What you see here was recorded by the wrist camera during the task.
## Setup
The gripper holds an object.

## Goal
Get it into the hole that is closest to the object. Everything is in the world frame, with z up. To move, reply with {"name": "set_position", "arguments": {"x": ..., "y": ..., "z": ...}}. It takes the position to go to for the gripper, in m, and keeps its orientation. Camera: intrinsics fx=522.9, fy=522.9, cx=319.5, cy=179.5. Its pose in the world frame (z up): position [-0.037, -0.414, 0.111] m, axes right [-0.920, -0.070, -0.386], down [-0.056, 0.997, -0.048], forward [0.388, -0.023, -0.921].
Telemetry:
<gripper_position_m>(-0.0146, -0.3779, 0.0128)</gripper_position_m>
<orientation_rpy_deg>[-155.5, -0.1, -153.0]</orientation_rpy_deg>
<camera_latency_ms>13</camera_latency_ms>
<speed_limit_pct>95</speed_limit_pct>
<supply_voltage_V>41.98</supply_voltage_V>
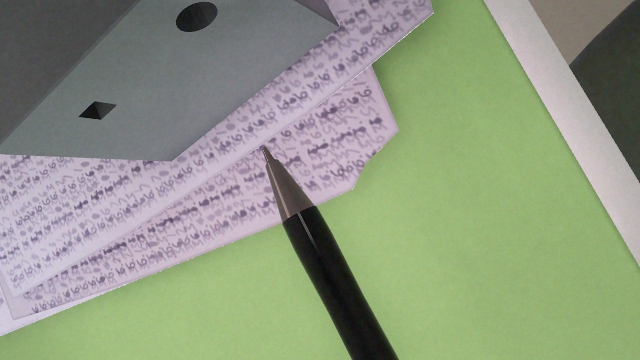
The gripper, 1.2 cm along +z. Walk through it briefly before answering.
Now at (-0.0146, -0.3779, 0.0128)
Move by (0.0000, 0.0000, 0.0120)
x: -0.0146 + 0.0000 = -0.0146
y: -0.3779 + 0.0000 = -0.3779
z: 0.0128 + 0.0120 = 0.0248
Answer: {"name": "set_position", "arguments": {"x": -0.0146, "y": -0.3779, "z": 0.0248}}

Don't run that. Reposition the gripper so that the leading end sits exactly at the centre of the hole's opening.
{"name": "set_position", "arguments": {"x": 0.0026, "y": -0.4049, "z": 0.0148}}
